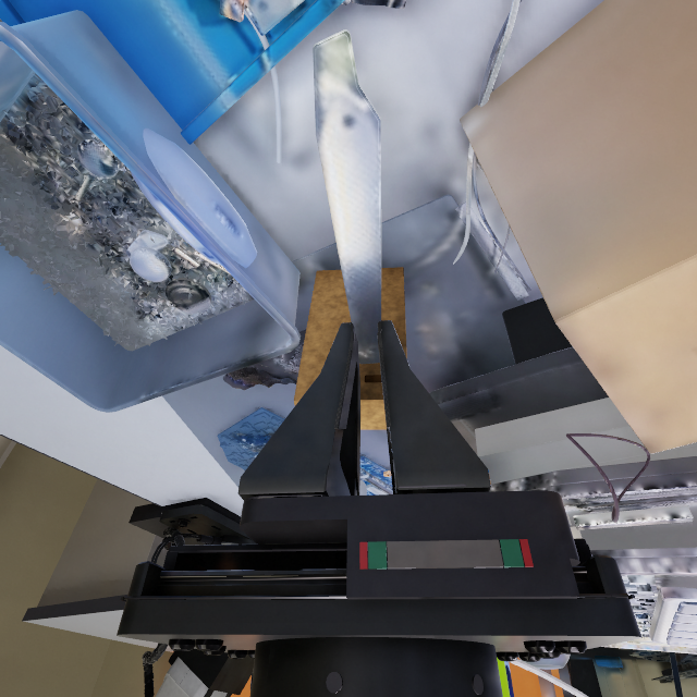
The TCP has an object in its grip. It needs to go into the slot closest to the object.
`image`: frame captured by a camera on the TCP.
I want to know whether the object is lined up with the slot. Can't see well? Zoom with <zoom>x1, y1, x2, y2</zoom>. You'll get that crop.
<zoom>320, 300, 440, 420</zoom>
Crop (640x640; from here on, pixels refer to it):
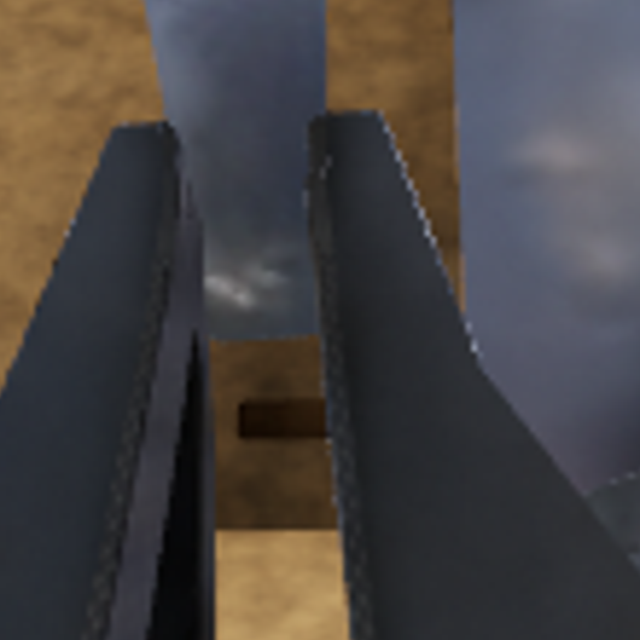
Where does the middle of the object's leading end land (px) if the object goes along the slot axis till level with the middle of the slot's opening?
[278, 439]
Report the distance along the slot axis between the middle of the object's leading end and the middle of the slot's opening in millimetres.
13.7 mm
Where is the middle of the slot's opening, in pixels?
[312, 419]
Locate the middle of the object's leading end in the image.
[268, 332]
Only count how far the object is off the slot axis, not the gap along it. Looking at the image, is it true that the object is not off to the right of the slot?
Yes
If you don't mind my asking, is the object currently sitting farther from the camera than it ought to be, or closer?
closer
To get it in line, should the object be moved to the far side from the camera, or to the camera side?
To the far side from the camera, 1.8 mm.
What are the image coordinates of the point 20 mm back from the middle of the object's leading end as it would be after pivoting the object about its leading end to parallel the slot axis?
[251, 153]
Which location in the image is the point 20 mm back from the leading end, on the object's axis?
[254, 171]
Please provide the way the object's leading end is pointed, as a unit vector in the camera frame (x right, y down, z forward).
[0.09, 0.60, 0.79]
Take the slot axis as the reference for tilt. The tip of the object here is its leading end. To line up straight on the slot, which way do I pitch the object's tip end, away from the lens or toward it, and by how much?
Toward the lens, 5°
